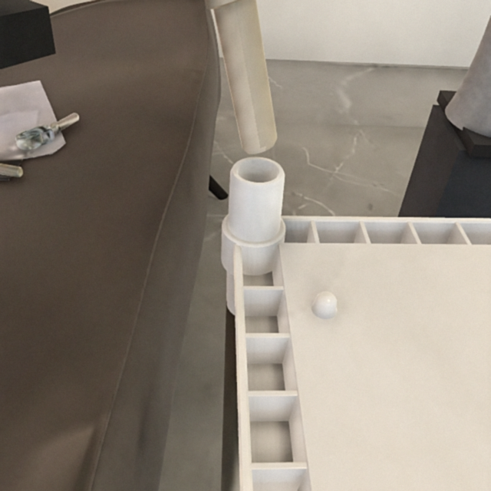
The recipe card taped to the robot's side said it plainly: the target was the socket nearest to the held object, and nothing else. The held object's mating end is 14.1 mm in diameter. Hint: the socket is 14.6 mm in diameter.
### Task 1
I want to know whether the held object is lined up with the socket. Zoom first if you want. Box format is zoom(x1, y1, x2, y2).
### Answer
zoom(150, 0, 370, 220)
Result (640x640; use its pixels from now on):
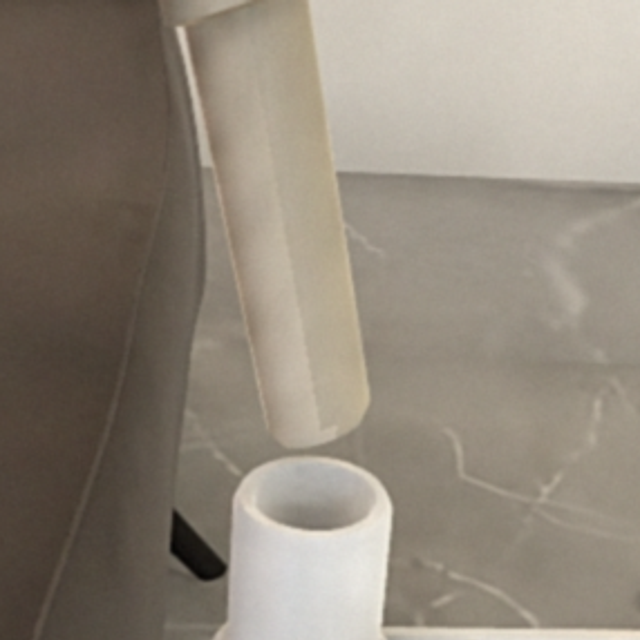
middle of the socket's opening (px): (313, 495)
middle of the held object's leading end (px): (320, 432)
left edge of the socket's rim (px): (252, 490)
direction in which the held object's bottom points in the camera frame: [0.22, 0.84, 0.49]
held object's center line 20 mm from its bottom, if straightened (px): (331, 276)
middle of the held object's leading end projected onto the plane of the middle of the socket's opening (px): (315, 497)
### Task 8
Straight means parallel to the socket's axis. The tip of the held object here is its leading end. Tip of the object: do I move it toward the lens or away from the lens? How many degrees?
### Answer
Away from the lens, 10°
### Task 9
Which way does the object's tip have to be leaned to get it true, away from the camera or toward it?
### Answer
Away
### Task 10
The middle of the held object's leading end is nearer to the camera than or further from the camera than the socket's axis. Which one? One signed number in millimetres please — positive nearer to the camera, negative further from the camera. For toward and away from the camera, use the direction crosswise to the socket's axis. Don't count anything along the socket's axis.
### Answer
0
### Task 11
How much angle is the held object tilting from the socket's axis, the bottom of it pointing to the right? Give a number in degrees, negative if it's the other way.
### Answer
16
